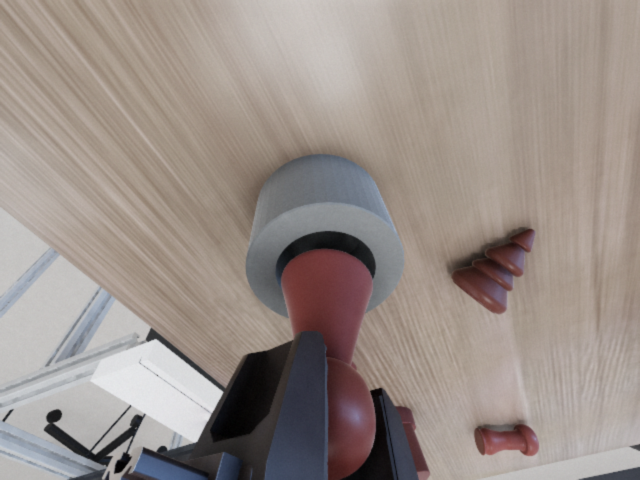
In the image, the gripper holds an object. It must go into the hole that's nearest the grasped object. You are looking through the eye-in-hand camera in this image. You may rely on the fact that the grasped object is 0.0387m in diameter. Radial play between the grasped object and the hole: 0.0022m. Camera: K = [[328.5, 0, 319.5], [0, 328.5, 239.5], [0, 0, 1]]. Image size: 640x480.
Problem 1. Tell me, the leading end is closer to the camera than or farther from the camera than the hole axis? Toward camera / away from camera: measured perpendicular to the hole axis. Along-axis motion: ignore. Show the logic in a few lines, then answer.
Leading end at (326, 281), hole at (325, 272)
Gap along the axis ≈ 3.2 mm
Pushed straight in, it lands at (326, 276)
Its miss has a component of 4.1 px farther from the camera
Scale that way ≈ 1.72 px/mm
Offset = 4.1 / 1.72 = 2.4 mm
So: farther
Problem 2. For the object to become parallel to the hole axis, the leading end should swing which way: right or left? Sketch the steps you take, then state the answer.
Leading end at (326, 281)
20 mm back along its center line: (323, 318)
If it were straight, that would be at (330, 317)
The difference has a component of 6.9 px left
At about 2.63 px/mm, that's 6.9 / 2.63 = 2.6 mm
Its tail end leans asin(2.6 / 20) = 7° that way, so its leading end points right
So: left
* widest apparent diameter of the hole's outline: 100 px
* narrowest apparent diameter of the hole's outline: 75 px
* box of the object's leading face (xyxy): [282, 246, 372, 310]
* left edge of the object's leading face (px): (282, 281)
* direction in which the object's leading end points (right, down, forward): [0.07, -0.61, 0.79]
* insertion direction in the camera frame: [-0.06, -0.59, 0.81]
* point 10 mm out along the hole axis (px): (327, 288)
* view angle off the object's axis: 45°
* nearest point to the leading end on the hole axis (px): (326, 277)
